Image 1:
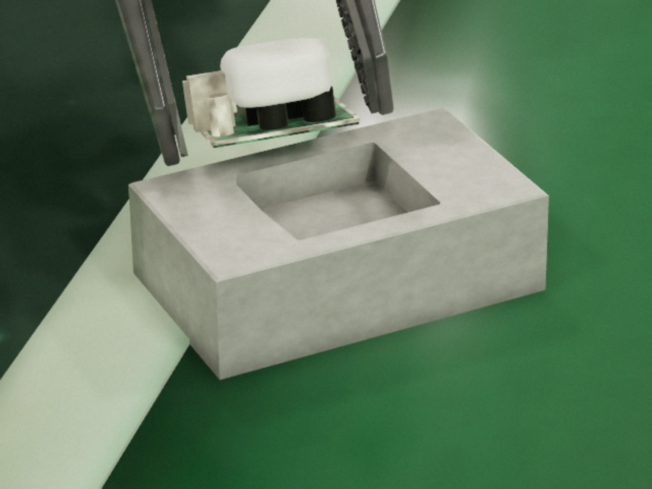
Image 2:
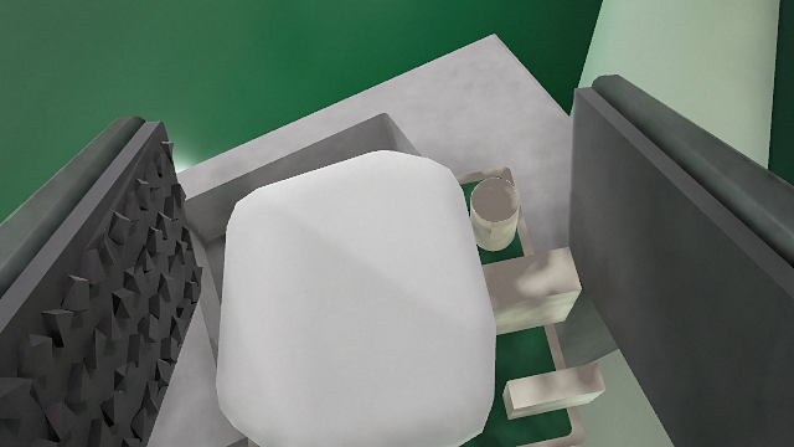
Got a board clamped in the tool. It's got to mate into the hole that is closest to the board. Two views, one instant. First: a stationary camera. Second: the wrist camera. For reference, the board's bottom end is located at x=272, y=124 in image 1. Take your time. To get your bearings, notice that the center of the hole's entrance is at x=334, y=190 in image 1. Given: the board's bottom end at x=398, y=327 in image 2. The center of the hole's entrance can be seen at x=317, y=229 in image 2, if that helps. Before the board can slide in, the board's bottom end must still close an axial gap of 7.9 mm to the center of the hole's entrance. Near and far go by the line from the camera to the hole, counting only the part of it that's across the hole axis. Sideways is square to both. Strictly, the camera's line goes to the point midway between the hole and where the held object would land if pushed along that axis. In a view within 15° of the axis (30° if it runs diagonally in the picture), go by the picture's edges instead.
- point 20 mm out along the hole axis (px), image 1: x=333, y=124
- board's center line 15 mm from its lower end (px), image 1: x=265, y=71
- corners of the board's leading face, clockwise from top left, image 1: x=186, y=125, x=334, y=101, x=361, y=124, x=206, y=149
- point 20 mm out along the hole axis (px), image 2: x=277, y=148
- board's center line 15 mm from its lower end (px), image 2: x=385, y=298
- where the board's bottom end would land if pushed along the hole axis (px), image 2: x=409, y=354
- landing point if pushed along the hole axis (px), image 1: x=272, y=150
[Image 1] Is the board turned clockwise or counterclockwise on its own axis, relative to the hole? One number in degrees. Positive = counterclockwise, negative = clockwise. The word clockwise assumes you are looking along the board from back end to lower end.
-14.0
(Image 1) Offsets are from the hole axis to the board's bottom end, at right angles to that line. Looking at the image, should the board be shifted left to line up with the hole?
No
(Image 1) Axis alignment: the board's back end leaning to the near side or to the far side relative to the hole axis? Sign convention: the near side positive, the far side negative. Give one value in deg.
-16.2
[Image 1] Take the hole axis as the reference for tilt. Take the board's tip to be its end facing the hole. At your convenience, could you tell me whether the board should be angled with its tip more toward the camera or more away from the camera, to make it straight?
Away
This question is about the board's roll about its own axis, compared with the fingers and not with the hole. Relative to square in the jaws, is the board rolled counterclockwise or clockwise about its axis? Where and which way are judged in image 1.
counterclockwise
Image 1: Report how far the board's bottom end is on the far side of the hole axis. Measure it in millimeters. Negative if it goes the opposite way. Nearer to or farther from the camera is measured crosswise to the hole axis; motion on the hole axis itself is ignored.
23.7
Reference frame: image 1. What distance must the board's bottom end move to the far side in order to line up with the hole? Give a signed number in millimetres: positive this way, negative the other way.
-23.7
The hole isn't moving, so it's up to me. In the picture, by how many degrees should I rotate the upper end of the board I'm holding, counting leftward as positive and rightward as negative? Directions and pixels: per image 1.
-6.4°
